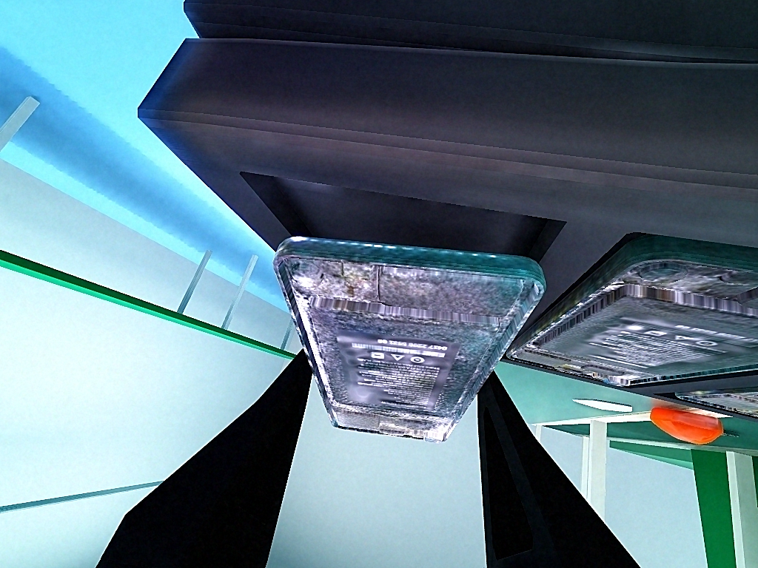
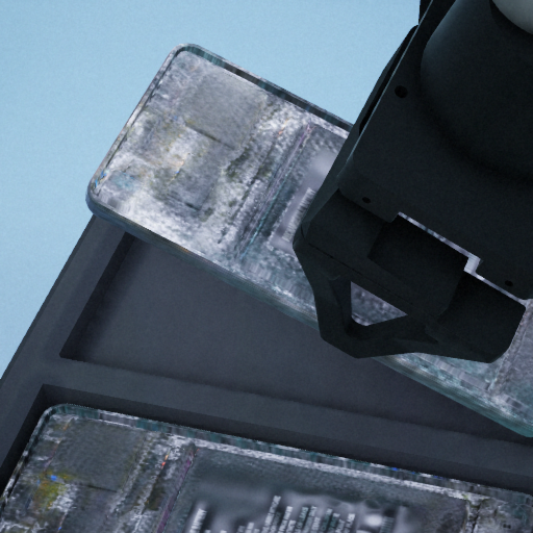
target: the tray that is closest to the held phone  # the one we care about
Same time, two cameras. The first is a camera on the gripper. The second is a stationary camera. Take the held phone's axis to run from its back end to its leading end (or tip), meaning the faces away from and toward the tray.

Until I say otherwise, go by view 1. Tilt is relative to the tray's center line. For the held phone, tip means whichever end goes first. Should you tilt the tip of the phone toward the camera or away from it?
toward

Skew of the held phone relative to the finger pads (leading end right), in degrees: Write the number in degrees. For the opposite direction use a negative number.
0

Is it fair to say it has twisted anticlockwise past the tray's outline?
No

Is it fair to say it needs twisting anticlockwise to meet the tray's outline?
Yes

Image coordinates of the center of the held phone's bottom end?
[394, 372]

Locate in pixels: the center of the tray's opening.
[411, 301]

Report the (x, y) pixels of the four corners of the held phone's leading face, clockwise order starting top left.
[273, 231], [551, 256], [445, 431], [334, 417]

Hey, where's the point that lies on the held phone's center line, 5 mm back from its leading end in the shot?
[393, 382]

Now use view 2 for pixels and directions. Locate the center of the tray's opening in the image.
[352, 317]

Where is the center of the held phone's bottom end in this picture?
[352, 240]

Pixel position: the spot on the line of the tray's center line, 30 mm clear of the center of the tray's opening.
[351, 253]

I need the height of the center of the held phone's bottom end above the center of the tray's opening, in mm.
36.2

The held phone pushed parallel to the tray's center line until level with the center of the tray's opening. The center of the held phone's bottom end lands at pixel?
[353, 317]

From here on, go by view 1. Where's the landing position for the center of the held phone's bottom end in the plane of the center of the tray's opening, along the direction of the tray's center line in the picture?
[411, 301]

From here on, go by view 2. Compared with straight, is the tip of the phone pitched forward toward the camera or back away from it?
The tip is pitched back away from the camera.

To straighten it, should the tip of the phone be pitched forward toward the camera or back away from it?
The tip should be pitched forward toward the camera.
